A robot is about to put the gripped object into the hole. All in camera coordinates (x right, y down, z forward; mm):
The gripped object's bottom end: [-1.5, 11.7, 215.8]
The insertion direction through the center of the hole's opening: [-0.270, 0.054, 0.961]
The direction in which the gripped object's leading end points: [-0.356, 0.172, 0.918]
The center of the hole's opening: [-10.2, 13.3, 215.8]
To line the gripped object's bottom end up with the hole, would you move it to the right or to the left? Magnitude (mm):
left, 8.3 mm
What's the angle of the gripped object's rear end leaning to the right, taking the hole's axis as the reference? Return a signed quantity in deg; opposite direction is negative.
5
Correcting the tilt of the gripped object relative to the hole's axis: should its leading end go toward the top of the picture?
yes
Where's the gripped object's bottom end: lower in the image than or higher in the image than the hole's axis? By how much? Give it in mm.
higher, 1.6 mm
